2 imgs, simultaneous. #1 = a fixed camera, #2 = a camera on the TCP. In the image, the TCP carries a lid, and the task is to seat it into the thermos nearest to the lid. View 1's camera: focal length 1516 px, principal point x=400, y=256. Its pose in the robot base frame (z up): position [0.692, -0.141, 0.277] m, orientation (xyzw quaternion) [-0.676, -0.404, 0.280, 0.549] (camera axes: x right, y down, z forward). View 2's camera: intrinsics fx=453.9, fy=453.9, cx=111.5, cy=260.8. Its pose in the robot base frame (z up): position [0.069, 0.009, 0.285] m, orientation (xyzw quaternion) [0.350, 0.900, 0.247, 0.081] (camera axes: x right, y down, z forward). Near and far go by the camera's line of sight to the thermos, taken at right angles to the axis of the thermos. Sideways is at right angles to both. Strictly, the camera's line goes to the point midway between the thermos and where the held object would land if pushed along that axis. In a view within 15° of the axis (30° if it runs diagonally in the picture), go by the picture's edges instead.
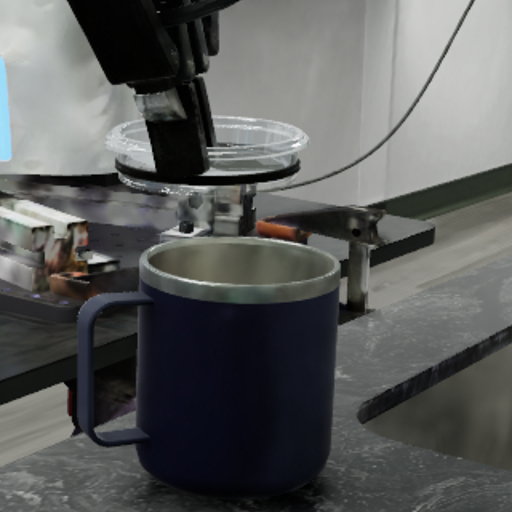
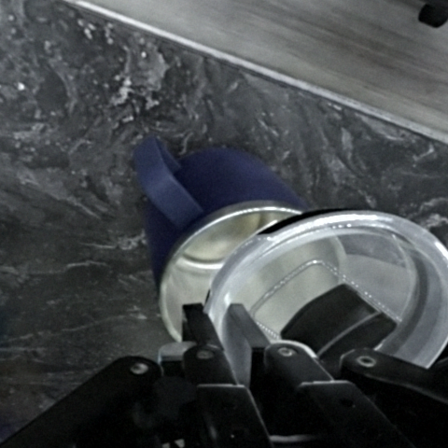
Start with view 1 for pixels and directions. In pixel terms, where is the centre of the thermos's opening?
x=241, y=259

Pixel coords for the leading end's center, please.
x=208, y=180

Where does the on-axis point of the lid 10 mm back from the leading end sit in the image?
x=208, y=158

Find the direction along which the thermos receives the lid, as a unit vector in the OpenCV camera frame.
[-0.06, 0.97, 0.24]

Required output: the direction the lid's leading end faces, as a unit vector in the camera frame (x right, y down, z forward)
[-0.03, 0.97, 0.25]

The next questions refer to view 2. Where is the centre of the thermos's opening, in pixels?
x=253, y=294

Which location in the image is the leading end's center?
x=305, y=300

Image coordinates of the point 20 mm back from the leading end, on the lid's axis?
x=327, y=331

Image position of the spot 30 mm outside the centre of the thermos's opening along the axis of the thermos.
x=274, y=334

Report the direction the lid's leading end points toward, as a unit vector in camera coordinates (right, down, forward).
[-0.01, -0.47, 0.88]

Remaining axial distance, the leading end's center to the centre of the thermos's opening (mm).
33 mm

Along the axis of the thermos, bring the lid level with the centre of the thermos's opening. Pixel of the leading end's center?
x=276, y=258

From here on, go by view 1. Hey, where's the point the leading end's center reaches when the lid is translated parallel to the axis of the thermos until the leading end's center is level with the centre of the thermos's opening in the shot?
x=205, y=250

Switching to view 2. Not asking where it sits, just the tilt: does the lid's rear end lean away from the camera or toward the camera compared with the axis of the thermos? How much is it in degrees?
Toward, 2 deg

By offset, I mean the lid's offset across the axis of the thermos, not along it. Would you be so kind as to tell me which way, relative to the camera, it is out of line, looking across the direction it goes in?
Toward the camera

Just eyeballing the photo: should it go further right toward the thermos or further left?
It should go further left.

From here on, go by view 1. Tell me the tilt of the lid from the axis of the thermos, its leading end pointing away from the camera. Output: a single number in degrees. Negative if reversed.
0
